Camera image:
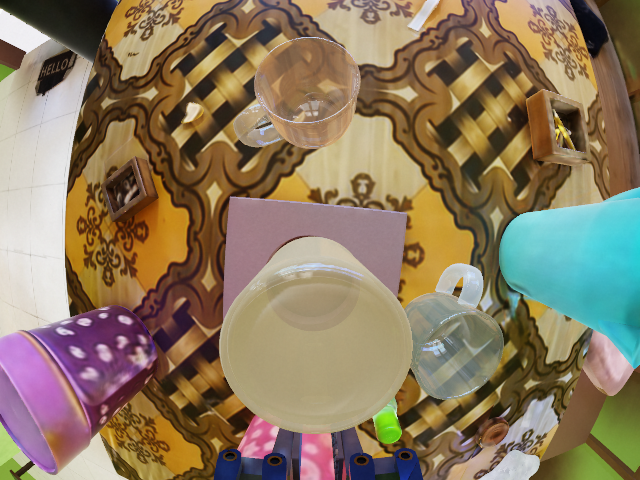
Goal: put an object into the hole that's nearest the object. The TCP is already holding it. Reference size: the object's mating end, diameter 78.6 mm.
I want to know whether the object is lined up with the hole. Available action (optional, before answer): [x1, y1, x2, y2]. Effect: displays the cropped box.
[200, 180, 400, 380]
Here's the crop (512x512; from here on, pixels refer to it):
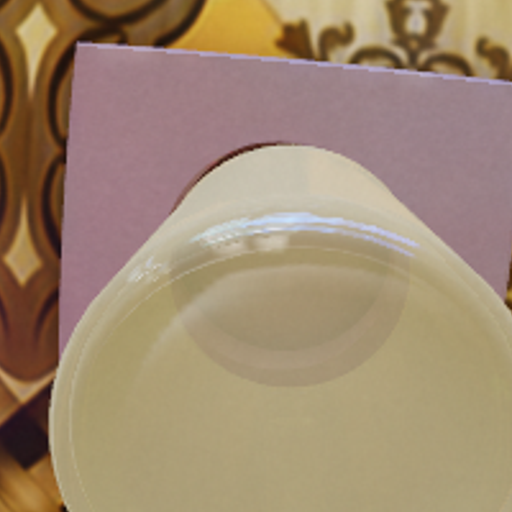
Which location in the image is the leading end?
(290, 273)
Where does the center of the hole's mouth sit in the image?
(277, 259)
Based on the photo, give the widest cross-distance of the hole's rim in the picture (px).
233 px
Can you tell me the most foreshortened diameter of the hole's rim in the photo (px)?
225 px
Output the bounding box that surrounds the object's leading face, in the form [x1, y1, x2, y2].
[162, 144, 417, 394]
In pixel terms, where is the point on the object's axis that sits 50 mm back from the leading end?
(292, 317)
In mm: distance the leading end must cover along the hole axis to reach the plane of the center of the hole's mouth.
Hard to tell from nearly end-on: roughly 12 to 38 mm. A look from the side would help.
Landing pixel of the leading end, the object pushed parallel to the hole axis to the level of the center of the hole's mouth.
(296, 255)
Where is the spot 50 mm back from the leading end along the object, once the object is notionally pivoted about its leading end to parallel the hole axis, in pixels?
(275, 319)
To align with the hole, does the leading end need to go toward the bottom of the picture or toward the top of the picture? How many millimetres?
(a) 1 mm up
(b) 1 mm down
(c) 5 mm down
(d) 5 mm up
b
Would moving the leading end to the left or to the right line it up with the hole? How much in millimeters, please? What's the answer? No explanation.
Left, 7 mm
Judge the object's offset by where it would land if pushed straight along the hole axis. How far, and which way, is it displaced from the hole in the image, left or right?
7 mm right
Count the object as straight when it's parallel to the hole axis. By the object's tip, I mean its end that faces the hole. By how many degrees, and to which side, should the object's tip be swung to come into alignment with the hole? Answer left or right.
4.5 degrees, right
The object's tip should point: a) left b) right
b
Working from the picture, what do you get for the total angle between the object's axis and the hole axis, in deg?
4.5 deg
